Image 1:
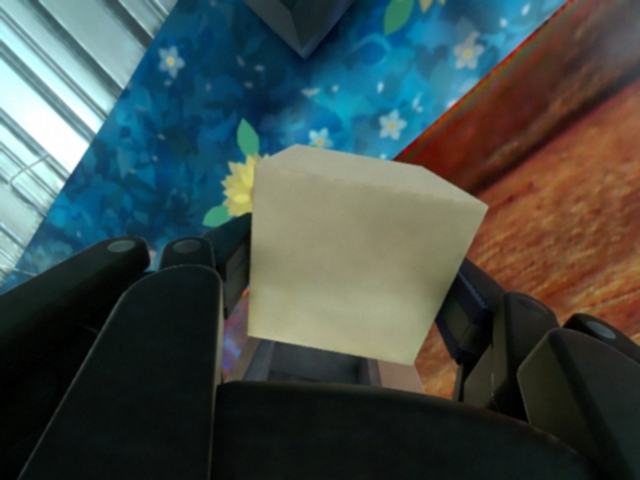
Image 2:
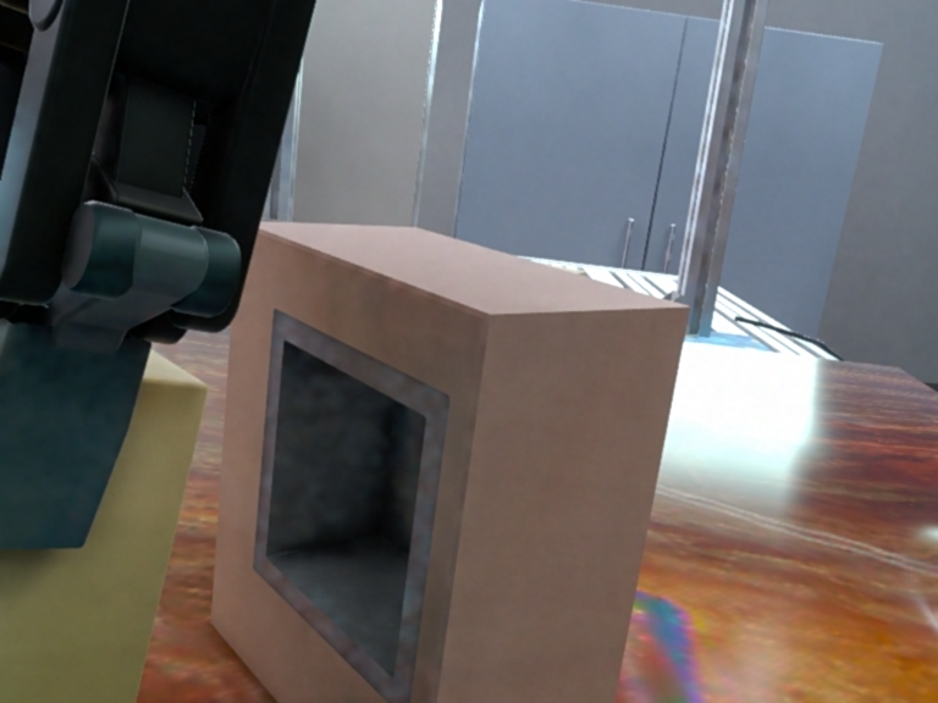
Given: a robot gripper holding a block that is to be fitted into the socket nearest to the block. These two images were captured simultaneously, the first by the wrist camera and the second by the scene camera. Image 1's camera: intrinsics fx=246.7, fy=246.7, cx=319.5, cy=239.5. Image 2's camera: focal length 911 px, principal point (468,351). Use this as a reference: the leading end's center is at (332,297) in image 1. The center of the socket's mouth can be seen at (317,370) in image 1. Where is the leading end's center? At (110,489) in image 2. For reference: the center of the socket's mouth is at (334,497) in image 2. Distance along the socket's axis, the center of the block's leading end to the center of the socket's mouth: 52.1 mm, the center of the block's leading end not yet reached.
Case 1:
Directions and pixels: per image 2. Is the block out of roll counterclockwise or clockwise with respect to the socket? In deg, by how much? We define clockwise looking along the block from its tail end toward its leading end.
counterclockwise, 1°

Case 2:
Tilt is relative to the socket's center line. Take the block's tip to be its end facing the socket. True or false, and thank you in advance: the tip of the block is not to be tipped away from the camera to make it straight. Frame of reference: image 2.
True

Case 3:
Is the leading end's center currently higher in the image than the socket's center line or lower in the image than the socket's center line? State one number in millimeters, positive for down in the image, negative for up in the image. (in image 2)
-9.2

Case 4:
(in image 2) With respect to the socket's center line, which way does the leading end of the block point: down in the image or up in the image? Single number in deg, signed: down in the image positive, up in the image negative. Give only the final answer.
9

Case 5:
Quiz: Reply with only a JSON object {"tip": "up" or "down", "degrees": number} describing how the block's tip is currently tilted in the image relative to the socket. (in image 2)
{"tip": "down", "degrees": 9}

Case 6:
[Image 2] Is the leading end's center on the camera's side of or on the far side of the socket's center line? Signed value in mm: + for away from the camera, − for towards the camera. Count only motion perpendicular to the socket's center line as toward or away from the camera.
-6.1

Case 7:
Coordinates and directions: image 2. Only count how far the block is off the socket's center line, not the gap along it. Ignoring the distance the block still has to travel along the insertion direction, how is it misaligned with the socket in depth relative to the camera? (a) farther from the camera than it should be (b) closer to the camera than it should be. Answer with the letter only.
b
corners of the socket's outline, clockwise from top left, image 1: (277,326), (365,345), (378,438), (244,407)
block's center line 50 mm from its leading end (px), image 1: (356,193)
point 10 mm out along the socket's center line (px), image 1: (320,356)
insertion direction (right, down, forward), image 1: [-0.19, 0.94, 0.27]
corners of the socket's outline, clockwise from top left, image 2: (283,339), (426,417), (393,680), (265,557)
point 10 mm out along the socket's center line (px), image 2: (296,504)
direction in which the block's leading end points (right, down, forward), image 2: [0.73, 0.12, 0.68]
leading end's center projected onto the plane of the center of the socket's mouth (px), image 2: (342,455)
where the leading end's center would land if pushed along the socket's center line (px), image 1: (312,386)

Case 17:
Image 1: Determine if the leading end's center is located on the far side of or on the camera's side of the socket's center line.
camera's side

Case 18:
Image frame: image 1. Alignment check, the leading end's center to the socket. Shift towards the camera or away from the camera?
away
